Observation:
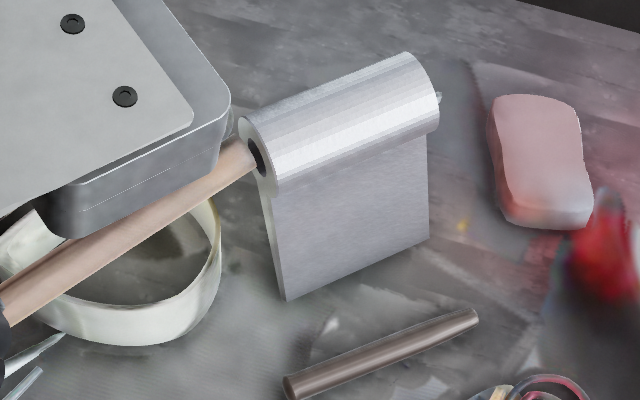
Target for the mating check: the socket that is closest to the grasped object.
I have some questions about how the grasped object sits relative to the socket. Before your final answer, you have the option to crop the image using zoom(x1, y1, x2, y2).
zoom(90, 40, 300, 250)
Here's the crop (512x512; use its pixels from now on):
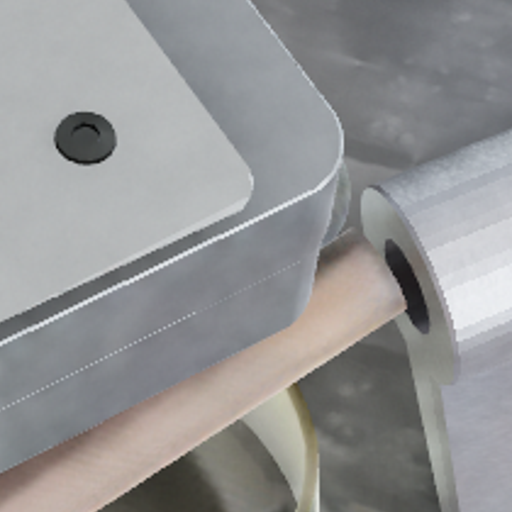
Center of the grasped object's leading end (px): (378, 268)
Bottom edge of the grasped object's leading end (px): (405, 310)
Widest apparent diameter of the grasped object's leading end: 98 px
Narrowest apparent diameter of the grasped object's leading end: 18 px
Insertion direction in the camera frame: [0.89, -0.38, 0.27]
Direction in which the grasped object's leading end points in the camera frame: [0.81, -0.54, 0.22]
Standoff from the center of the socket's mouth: 4.0 mm
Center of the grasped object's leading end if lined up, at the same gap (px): (376, 300)
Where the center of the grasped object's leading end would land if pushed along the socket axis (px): (409, 255)
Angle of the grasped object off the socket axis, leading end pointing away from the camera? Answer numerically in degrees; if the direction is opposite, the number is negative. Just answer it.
-2
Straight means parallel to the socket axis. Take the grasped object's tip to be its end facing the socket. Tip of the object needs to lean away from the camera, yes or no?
Yes
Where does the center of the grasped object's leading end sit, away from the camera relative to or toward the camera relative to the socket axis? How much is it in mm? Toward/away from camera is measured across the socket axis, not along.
Toward, 7.0 mm
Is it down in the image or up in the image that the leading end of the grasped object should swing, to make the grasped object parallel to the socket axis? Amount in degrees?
Down, 10 degrees
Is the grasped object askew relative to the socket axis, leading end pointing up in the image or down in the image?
Up
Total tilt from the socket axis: 11 degrees
